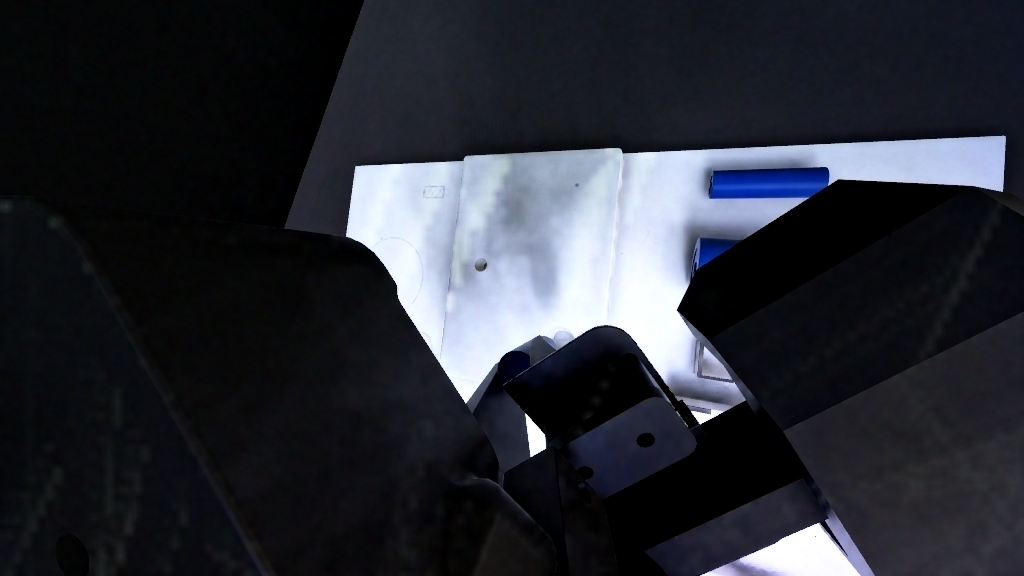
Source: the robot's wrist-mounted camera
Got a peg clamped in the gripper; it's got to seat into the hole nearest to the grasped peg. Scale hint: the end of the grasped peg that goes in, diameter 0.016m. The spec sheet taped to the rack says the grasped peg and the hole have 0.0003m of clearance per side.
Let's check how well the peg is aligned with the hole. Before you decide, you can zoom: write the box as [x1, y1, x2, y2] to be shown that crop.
[480, 290, 600, 410]
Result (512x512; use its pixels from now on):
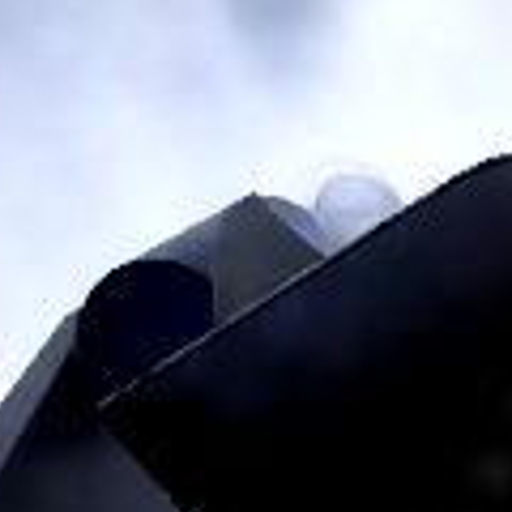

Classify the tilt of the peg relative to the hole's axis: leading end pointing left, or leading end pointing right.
left

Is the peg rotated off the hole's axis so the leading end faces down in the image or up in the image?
up

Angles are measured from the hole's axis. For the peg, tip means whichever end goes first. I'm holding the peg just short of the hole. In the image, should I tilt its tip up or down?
Down

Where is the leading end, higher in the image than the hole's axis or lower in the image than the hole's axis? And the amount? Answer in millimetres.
2.1 mm lower

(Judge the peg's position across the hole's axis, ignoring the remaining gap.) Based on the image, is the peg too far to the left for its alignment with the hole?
Yes

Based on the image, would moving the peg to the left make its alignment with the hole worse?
Yes

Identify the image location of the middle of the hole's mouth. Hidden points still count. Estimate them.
[346, 226]

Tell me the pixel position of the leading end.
[267, 260]

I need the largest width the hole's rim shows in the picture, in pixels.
123

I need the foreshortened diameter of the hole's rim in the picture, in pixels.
116

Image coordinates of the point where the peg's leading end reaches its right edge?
[332, 261]

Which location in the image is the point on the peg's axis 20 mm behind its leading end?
[228, 289]

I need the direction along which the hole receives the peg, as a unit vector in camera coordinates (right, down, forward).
[0.35, 0.08, 0.93]

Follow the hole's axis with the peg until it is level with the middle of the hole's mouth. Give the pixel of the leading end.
[326, 241]
